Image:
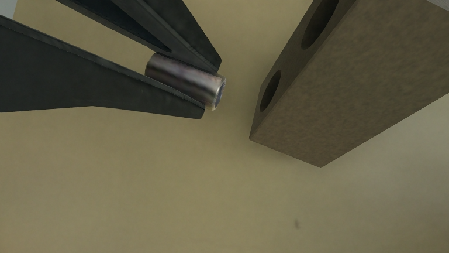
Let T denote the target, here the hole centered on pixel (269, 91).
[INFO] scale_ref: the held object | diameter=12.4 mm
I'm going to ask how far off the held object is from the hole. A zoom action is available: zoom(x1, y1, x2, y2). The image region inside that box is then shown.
zoom(90, 0, 330, 240)
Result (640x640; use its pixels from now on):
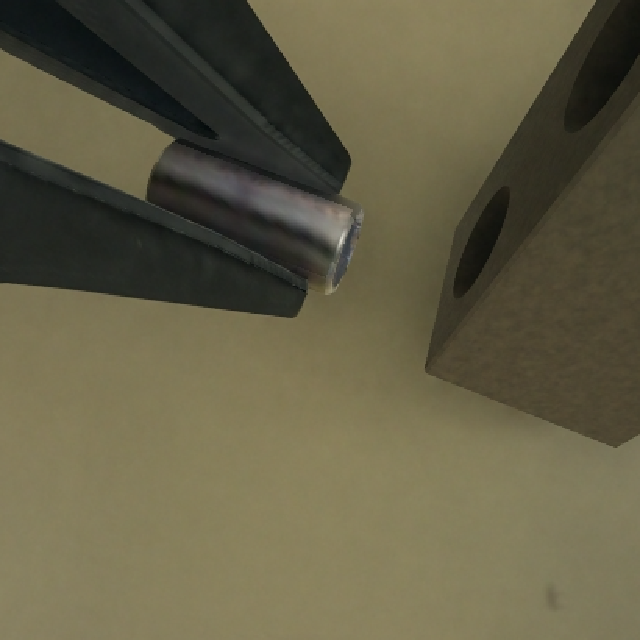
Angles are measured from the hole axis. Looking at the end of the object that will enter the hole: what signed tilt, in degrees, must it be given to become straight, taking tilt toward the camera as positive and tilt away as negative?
-9°
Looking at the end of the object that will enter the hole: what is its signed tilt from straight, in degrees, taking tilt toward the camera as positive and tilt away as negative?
9°
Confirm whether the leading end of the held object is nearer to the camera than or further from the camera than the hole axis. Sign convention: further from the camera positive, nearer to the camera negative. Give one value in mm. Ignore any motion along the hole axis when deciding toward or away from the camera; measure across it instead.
-9
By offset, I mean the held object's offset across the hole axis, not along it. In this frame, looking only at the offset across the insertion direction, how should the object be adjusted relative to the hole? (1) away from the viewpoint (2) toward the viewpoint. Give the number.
1
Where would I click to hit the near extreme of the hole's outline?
(494, 245)
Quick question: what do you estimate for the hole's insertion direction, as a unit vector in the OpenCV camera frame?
[0.93, 0.37, 0.09]
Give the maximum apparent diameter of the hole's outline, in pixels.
124 px
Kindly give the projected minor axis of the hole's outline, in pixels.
26 px
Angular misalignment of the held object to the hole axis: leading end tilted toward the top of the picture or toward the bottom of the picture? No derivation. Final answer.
up
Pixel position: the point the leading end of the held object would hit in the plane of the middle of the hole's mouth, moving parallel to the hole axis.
(469, 301)
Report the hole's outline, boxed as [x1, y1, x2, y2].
[453, 186, 509, 299]
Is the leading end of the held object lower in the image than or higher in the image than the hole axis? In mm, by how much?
lower, 8 mm
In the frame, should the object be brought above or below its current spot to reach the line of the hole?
Above
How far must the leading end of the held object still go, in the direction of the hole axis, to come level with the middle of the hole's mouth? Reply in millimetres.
17 mm
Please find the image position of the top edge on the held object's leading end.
(364, 204)
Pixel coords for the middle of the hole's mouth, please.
(479, 243)
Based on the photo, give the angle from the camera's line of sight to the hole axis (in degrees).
78°
